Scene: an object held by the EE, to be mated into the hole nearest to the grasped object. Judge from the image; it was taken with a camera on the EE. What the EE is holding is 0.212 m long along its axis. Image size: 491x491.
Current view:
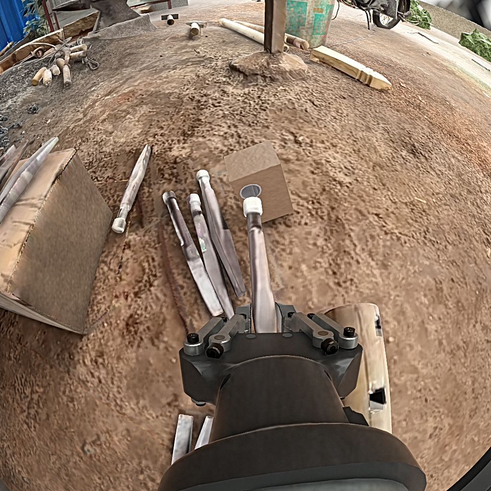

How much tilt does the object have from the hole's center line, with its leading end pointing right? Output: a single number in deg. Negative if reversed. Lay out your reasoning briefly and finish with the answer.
Leading end at (251, 201)
50 mm back along its center line: (256, 240)
If it were straight, that would be at (262, 238)
The difference has a component of 6.5 px left
At about 1.0 px/mm, that's 6.5 / 1.0 = 6.5 mm
Its tail end leans asin(6.5 / 50) = 7° that way, so its leading end points right
=> 7
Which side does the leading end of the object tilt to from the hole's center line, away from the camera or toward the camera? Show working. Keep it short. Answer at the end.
If it were straight, the object would be seen about 49° from end-on
It's seen about 52° from end-on
Its tail end leans 52 - 49 = 3° away from the camera, so its leading end points toward the camera
=> Toward
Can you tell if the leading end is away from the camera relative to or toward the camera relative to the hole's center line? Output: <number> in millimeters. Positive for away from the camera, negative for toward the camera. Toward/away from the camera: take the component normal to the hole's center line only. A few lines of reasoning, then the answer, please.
Leading end at (251, 201), hole at (250, 191)
Gap along the axis ≈ 20.0 mm
Pushed straight in, it lands at (248, 188)
Its miss has a component of 3.7 px toward the camera
Scale that way ≈ 0.58 px/mm
Offset = 3.7 / 0.58 = 6.4 mm
=> -6.4
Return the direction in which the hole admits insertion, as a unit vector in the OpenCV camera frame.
[-0.19, -0.83, 0.52]
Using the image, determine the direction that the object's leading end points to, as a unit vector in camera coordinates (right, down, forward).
[-0.07, -0.88, 0.48]
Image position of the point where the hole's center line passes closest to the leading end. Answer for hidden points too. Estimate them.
(254, 204)
